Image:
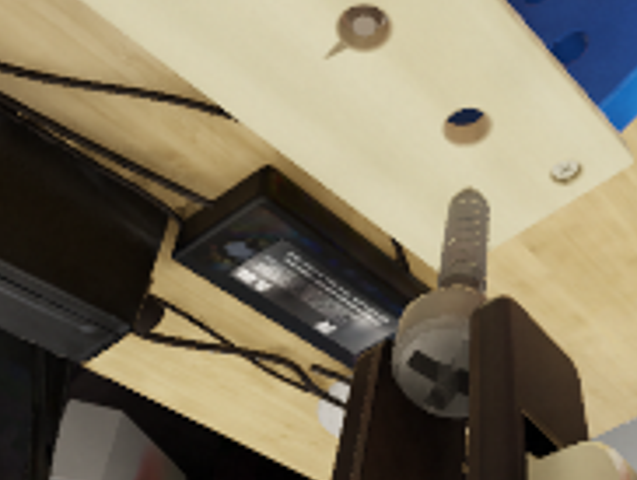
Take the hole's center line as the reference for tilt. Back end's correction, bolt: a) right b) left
a
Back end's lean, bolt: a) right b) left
b
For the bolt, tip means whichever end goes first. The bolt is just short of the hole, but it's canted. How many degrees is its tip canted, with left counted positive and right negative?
-8.3°
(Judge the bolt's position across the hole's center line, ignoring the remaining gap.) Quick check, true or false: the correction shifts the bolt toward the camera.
False
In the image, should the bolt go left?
No
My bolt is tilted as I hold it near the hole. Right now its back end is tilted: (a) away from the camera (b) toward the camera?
b
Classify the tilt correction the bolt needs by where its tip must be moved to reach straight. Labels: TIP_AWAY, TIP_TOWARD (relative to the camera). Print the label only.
TIP_TOWARD
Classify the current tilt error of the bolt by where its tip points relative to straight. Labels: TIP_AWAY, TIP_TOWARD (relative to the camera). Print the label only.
TIP_AWAY
